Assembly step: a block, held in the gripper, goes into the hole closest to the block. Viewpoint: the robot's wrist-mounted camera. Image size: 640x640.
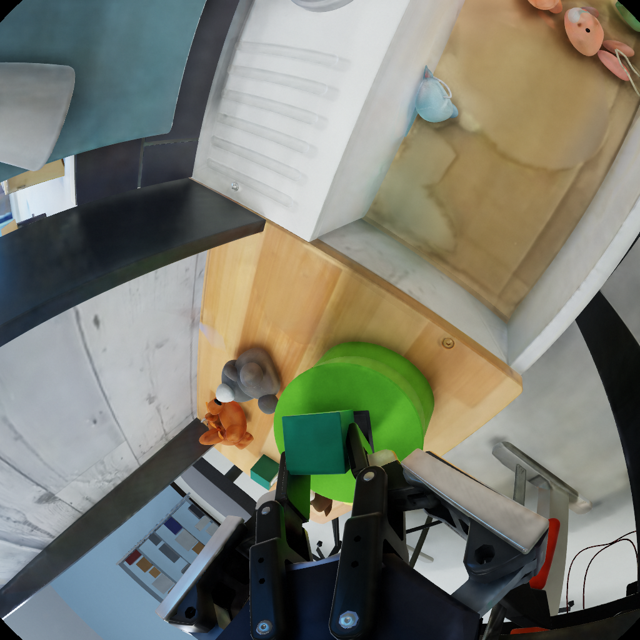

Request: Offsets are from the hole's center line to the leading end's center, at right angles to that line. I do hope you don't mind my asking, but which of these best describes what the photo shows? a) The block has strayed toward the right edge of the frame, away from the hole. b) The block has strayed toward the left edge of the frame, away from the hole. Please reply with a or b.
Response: b
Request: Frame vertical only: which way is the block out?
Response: Toward the top
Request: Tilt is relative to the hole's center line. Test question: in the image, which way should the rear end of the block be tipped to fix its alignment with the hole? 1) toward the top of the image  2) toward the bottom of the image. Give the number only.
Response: 2
